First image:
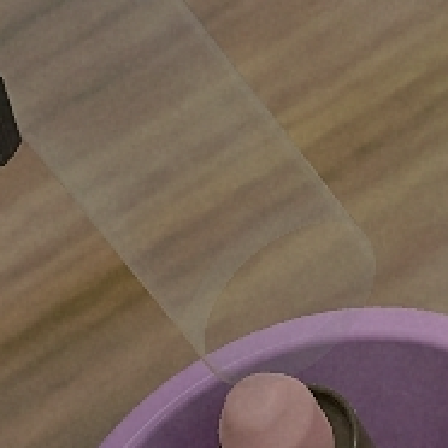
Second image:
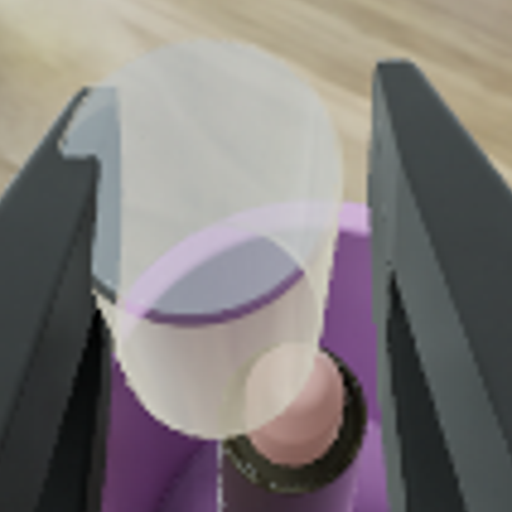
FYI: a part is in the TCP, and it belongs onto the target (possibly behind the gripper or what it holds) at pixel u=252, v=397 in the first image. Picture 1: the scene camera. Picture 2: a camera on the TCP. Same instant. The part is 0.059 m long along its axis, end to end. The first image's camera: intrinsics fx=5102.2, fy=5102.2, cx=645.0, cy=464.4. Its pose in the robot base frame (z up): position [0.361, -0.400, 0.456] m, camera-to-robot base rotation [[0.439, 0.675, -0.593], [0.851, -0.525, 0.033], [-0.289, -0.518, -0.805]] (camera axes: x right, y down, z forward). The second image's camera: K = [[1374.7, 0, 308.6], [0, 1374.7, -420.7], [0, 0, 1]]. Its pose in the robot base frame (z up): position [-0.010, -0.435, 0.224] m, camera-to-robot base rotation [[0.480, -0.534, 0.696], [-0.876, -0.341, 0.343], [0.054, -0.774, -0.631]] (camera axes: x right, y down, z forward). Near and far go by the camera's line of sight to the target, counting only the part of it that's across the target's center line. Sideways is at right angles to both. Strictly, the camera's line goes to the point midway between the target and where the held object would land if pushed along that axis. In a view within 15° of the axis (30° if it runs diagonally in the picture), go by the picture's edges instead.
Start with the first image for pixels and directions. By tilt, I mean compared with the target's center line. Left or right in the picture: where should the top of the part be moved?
Right

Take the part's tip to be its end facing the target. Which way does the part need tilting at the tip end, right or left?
Left

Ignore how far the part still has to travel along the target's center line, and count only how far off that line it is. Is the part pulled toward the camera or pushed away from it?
pushed

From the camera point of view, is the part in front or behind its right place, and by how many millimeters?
Behind, 2.0 mm

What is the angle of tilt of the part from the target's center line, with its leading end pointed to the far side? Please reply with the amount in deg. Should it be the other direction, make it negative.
-12

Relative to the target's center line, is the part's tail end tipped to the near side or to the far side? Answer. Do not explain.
Far side

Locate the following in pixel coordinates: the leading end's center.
(289, 303)

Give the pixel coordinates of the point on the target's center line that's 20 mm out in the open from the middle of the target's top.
(177, 285)

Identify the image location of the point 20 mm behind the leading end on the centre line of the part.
(183, 173)

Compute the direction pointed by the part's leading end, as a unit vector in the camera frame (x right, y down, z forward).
[0.45, 0.59, 0.67]

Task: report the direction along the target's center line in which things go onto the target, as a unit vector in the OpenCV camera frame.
[0.29, 0.52, 0.80]

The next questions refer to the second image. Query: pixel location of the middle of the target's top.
(296, 376)

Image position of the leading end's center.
(220, 328)

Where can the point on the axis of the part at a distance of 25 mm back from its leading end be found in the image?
(217, 275)

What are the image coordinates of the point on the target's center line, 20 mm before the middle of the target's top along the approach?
(306, 290)

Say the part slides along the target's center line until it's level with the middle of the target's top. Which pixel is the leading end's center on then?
(219, 355)

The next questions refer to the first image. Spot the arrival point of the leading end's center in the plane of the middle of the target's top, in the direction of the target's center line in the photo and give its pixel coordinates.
(312, 340)

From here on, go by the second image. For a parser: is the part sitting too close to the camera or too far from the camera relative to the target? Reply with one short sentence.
It is too far from the camera.
